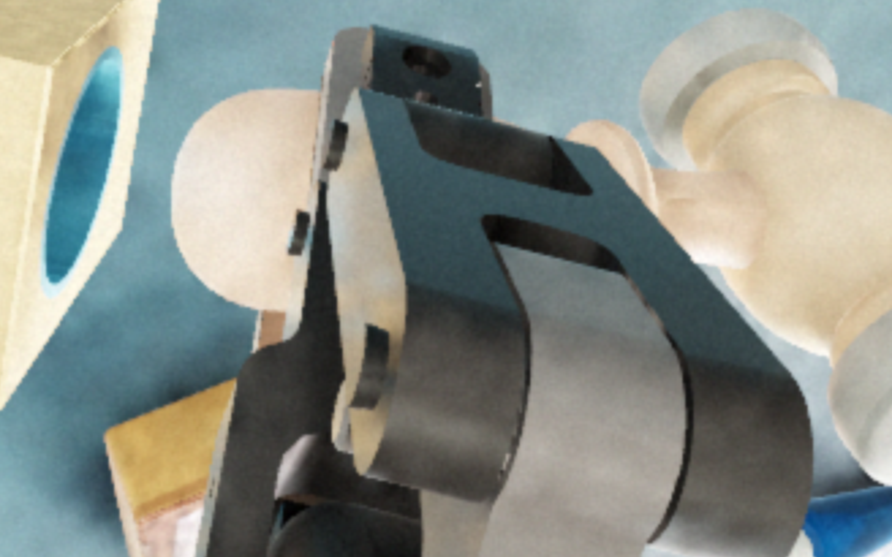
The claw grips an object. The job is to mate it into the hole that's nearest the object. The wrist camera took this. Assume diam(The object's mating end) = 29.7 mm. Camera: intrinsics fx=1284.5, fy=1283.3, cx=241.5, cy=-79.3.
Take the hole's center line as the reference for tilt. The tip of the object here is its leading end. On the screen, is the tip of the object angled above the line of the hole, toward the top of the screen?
No
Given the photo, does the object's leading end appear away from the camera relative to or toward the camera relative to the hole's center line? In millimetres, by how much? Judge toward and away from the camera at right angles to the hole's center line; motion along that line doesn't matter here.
away, 2.4 mm
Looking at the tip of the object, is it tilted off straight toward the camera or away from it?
Toward
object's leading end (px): (175, 192)
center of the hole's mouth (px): (85, 170)
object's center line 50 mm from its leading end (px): (514, 208)
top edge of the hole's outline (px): (113, 59)
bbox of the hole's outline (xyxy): [44, 59, 120, 284]
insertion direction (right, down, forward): [-0.97, -0.20, 0.14]
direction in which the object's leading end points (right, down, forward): [-0.96, -0.10, -0.25]
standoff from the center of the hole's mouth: 12.3 mm
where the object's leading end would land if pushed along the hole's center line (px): (88, 171)
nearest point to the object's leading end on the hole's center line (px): (173, 191)
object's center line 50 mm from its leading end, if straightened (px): (548, 283)
